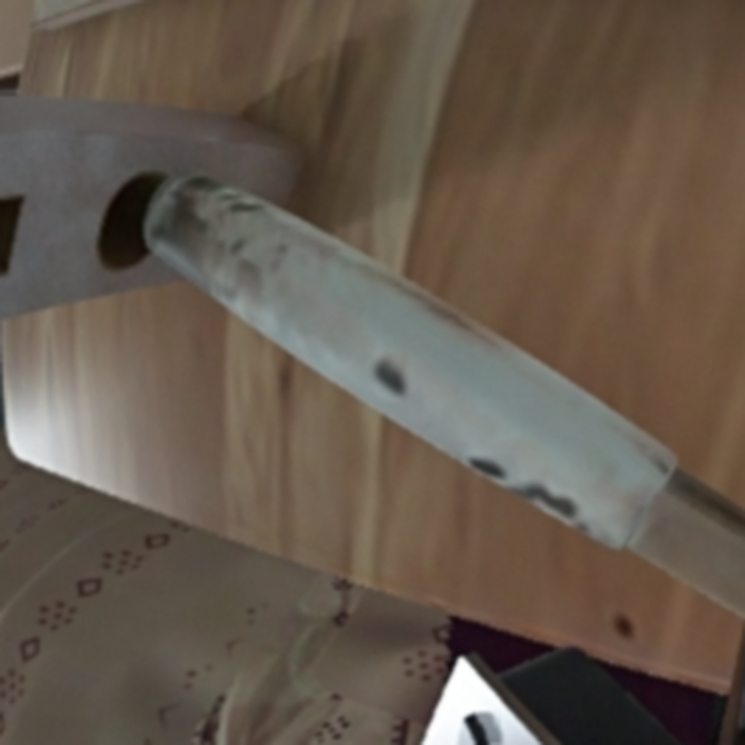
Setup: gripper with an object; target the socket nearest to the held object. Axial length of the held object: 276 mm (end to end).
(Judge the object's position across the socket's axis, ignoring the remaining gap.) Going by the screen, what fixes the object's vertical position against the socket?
Bring it lower
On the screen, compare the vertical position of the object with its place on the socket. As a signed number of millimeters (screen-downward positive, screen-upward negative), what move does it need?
+8 mm
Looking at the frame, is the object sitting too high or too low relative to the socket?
Too high
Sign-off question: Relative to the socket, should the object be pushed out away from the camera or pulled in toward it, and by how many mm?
Out away from the camera, 5 mm
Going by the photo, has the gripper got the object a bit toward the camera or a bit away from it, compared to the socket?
A bit toward the camera, 5 mm.
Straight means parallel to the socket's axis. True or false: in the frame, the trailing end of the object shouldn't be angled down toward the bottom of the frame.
True
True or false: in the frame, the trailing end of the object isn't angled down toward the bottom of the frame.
False
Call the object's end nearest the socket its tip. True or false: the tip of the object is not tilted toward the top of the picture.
False
